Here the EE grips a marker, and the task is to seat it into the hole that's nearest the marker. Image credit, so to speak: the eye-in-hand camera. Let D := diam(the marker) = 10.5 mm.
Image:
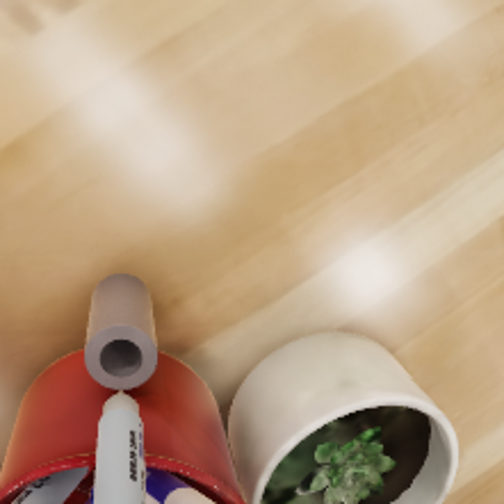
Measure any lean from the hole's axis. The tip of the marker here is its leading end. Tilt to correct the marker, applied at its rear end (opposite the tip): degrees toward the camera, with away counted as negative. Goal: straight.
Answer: 2°

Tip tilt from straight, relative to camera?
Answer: 2° toward the camera.

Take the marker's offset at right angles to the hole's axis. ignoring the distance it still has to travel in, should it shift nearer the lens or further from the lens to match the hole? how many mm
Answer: further from the lens, 4.1 mm

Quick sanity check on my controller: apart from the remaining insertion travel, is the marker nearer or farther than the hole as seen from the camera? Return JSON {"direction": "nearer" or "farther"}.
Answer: {"direction": "nearer"}
